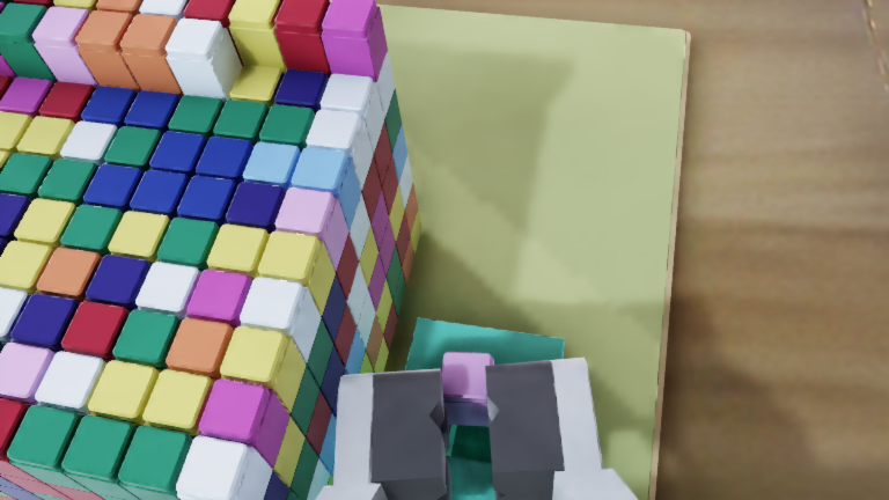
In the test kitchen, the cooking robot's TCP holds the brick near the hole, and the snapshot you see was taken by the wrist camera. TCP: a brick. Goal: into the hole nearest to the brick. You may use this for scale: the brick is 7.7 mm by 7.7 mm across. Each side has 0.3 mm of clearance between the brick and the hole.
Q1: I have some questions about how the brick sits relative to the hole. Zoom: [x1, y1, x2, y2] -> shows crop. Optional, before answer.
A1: [400, 330, 570, 500]
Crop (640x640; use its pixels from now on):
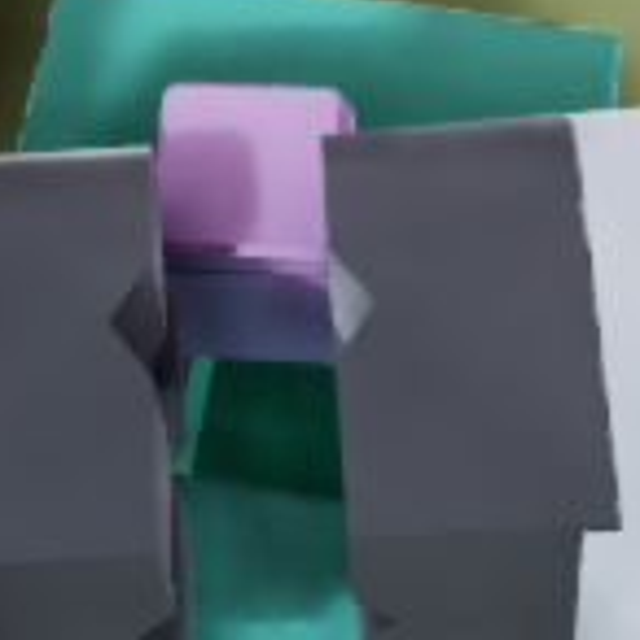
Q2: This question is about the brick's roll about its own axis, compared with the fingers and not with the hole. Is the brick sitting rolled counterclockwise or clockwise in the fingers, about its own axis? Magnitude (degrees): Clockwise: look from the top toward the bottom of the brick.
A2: 7 degrees clockwise
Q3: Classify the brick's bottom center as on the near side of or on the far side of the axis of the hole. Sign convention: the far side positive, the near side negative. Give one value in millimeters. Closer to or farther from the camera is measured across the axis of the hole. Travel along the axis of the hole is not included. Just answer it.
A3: 3.0
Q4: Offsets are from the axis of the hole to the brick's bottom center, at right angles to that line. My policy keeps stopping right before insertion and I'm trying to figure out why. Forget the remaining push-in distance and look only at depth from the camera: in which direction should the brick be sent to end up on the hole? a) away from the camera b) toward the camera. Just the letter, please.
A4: b
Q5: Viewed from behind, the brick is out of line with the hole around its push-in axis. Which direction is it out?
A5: Counterclockwise
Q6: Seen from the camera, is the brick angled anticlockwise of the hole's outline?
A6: Yes
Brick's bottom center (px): (264, 275)
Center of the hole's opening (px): (281, 397)
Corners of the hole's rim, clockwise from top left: (206, 293), (390, 323), (359, 505), (169, 472)
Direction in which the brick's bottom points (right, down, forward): [0.08, 0.54, 0.84]
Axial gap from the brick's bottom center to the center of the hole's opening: 7.0 mm
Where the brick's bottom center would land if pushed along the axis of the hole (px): (273, 333)
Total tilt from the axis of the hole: 1 degree
